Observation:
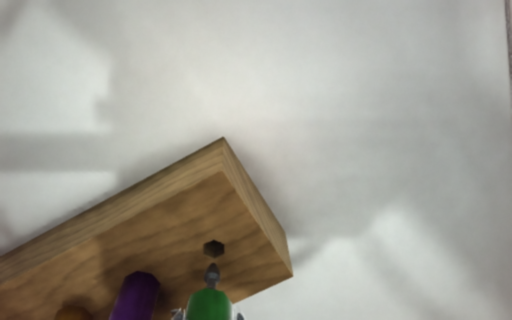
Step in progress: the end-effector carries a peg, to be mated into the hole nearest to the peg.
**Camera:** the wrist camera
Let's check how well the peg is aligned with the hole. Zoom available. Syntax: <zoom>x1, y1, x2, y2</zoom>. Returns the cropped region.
<zoom>150, 200, 270, 320</zoom>
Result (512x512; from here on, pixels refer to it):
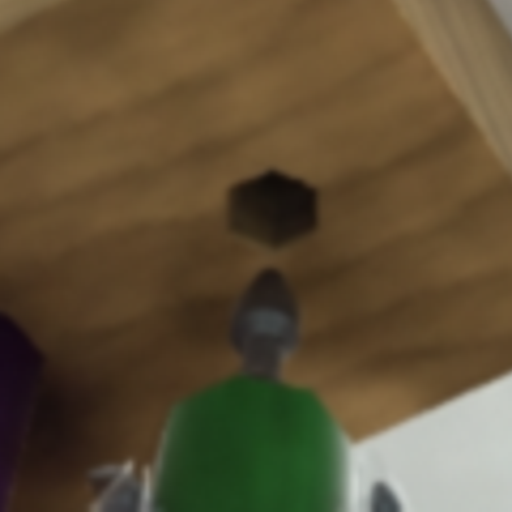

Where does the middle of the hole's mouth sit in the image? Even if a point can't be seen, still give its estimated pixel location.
(272, 211)

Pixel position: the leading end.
(270, 275)

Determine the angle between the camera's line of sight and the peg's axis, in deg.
39.3°

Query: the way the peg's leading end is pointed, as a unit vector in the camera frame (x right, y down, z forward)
[-0.03, -0.43, 0.90]

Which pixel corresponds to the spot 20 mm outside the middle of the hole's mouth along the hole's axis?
(259, 418)

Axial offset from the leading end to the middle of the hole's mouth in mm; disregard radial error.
4.1 mm

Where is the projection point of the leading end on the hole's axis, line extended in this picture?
(270, 249)

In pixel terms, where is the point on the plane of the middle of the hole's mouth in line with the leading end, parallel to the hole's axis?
(272, 237)

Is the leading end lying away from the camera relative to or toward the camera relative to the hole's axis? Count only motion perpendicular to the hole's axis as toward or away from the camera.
away

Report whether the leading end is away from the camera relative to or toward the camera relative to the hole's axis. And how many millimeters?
away, 2.3 mm
